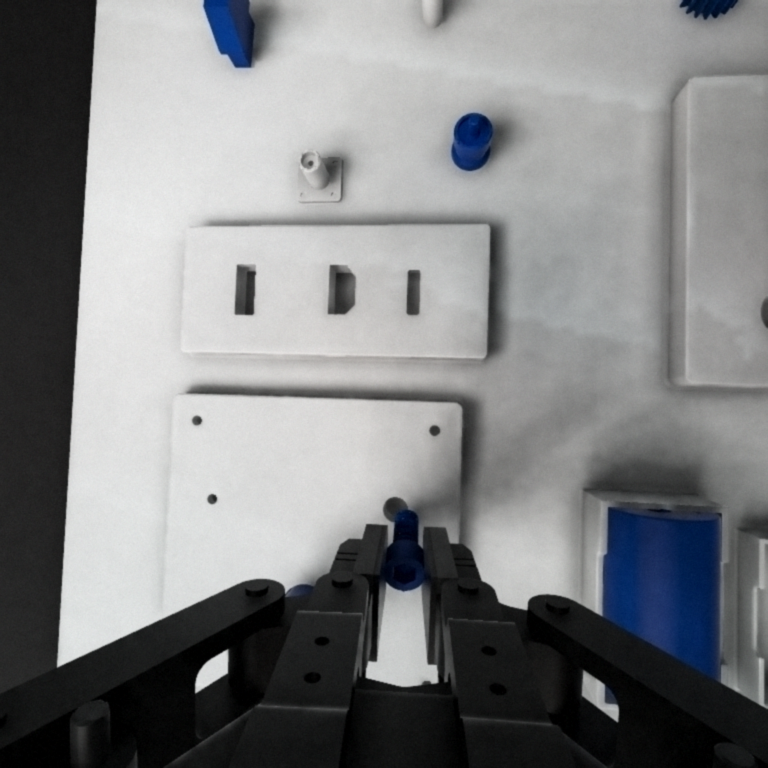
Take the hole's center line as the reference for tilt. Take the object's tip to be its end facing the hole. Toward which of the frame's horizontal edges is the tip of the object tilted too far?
Toward the top edge
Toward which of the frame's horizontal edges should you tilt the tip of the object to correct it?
Toward the bottom edge
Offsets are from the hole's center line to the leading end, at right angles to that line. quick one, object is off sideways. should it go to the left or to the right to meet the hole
to the left
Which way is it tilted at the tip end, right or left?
left
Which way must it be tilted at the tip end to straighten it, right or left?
right
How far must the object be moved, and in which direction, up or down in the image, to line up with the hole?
1.9 mm up
